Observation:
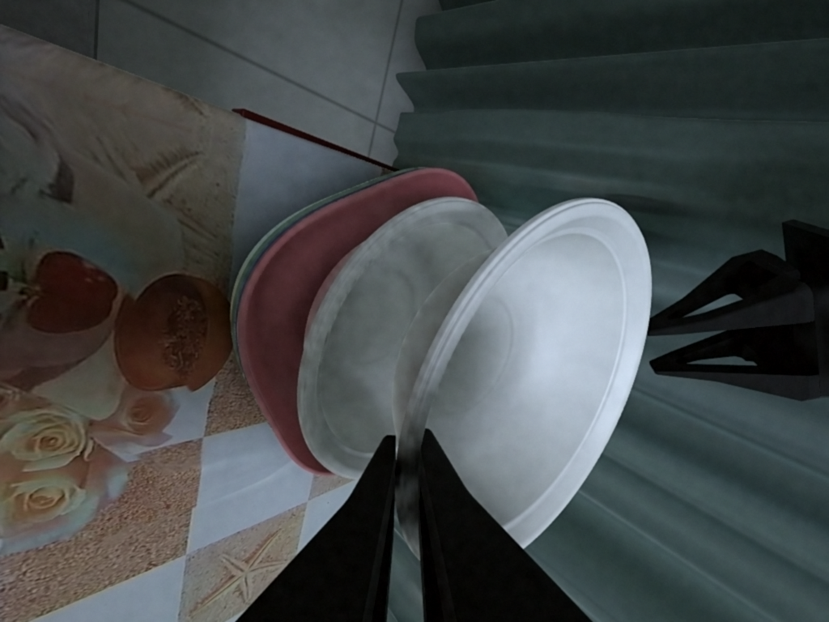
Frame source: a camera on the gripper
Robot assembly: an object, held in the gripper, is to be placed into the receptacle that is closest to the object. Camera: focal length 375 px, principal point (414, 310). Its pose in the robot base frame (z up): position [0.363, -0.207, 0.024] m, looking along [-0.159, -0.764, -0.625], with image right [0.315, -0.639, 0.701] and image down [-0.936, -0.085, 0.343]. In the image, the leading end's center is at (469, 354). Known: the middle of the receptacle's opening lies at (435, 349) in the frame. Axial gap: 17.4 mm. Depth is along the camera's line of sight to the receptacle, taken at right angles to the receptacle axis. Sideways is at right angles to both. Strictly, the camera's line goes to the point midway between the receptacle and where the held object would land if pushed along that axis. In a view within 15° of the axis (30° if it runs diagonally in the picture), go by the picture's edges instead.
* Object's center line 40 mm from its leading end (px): (549, 395)
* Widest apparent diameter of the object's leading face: 181 px
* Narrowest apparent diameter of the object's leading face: 111 px
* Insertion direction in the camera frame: [-0.70, -0.34, 0.62]
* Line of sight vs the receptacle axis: 57°
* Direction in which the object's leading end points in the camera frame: [-0.62, -0.29, 0.73]
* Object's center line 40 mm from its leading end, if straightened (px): (554, 398)
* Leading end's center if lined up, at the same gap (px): (464, 365)
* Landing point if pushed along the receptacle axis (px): (440, 338)
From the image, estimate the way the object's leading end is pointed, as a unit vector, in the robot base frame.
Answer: [-0.04, -0.14, -0.99]
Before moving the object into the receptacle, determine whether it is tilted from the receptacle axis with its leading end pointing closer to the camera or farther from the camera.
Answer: Farther
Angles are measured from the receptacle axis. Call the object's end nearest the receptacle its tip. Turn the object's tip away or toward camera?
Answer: toward
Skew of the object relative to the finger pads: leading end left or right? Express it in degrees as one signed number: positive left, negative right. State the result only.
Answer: 37
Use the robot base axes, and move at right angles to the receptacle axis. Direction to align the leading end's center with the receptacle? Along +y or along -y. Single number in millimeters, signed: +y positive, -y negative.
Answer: 1
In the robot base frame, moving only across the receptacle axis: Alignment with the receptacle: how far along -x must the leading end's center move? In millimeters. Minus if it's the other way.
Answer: 6
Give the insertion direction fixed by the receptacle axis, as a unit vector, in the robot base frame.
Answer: [0.00, 0.00, -1.00]
